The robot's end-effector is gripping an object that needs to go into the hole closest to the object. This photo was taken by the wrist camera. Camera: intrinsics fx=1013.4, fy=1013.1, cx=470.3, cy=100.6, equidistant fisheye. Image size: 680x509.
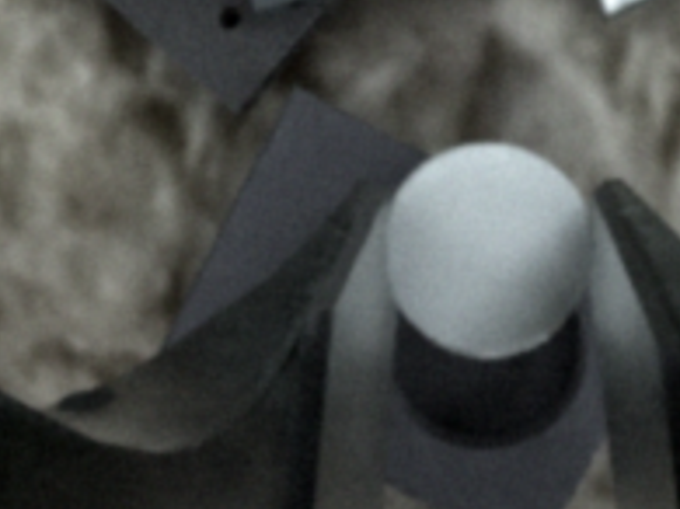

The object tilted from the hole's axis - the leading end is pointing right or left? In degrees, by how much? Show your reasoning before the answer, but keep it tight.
Leading end at (488, 260)
10 mm back along its center line: (487, 250)
If it were straight, that would be at (490, 265)
The difference has a component of 2.8 px left
At about 7.0 px/mm, that's 2.8 / 7.0 = 0.4 mm
Its rear end leans asin(0.4 / 10) = 2° that way, so its leading end points right
Answer: Right, 2°
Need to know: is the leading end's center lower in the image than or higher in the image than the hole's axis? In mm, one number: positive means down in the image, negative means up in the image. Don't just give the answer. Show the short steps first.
Leading end at (488, 260), hole at (484, 350)
Gap along the axis ≈ 5.5 mm
Pushed straight in, it lands at (487, 258)
Its miss has a component of 92.0 px up in the image
Scale that way ≈ 6.25 px/mm
Offset = 92.0 / 6.25 = 14.7 mm
Answer: -14.7
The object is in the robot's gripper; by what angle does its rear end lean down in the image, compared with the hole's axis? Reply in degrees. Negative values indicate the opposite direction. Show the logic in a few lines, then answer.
Leading end at (488, 260)
10 mm back along its center line: (487, 250)
If it were straight, that would be at (490, 265)
The difference has a component of 14.2 px up in the image
At about 6.96 px/mm, that's 14.2 / 6.96 = 2.0 mm
Its rear end leans asin(2.0 / 10) = 12° that way, so its leading end points down in the image
Answer: -12
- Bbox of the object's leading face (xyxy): [391, 166, 585, 357]
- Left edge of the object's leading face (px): (390, 261)
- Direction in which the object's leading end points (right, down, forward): [0.03, 0.30, 0.95]
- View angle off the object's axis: 8°
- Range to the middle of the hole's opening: 16.2 cm
